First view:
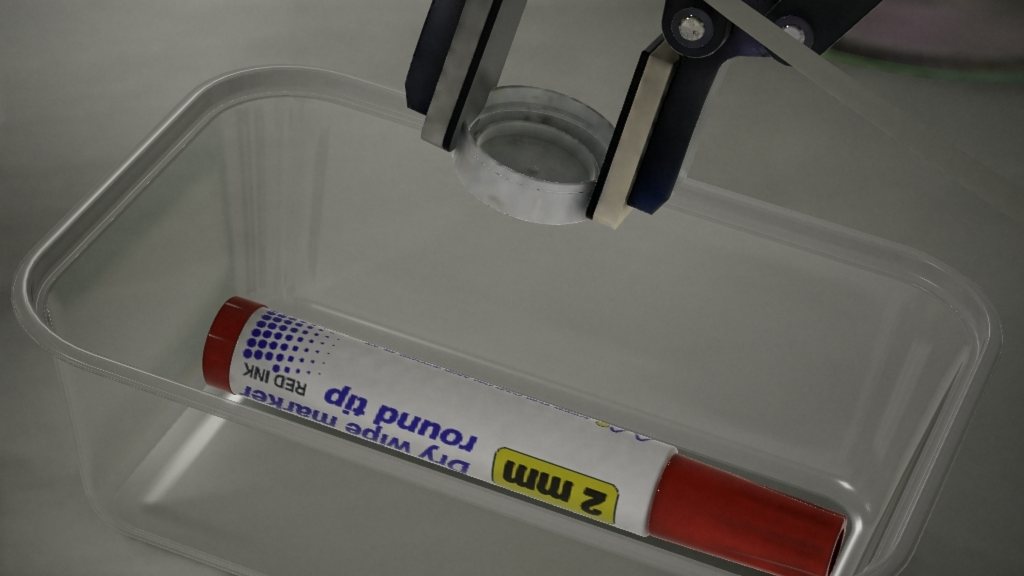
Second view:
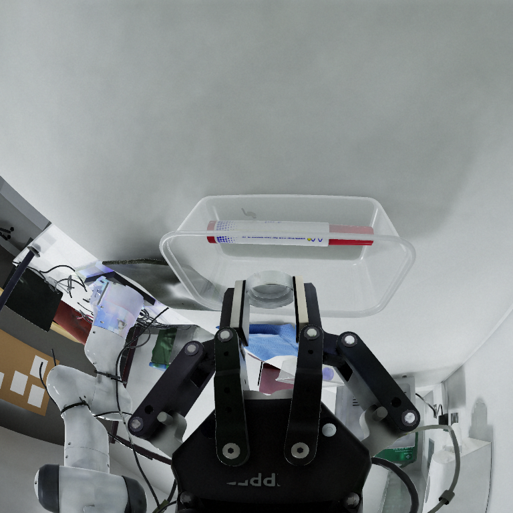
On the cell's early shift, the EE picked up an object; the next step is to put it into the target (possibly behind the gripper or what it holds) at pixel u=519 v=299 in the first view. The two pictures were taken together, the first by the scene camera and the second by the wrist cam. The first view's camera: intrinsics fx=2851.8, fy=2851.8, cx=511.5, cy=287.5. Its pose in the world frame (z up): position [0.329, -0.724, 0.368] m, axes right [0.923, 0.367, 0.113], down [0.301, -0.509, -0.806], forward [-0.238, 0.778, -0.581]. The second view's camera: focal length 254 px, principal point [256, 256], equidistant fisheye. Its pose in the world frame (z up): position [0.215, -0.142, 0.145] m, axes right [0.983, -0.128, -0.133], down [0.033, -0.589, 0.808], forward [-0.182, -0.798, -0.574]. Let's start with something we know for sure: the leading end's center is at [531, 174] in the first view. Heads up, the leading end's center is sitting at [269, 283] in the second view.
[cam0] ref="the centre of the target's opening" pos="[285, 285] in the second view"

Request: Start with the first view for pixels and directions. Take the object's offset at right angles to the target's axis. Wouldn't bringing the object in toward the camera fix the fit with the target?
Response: Yes
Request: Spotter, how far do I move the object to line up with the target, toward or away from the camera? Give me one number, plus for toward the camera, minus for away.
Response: +24.6 mm
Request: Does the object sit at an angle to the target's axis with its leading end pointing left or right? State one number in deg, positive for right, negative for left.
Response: -8
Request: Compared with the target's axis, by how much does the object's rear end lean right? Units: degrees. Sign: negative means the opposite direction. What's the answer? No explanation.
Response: 8
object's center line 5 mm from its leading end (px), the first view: [537, 154]
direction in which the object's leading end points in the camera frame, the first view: [-0.24, 0.77, 0.59]
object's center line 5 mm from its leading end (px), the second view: [270, 290]
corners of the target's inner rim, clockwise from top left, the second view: [152, 236], [421, 243], [375, 317], [202, 308]
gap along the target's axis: 12.0 mm
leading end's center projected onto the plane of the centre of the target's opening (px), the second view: [271, 268]
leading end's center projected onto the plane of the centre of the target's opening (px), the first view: [524, 225]
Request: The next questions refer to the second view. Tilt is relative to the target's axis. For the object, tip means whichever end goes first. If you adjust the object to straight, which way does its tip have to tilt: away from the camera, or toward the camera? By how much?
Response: Toward the camera, 2 degrees
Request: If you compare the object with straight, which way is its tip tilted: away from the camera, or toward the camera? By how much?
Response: Away from the camera, 2 degrees
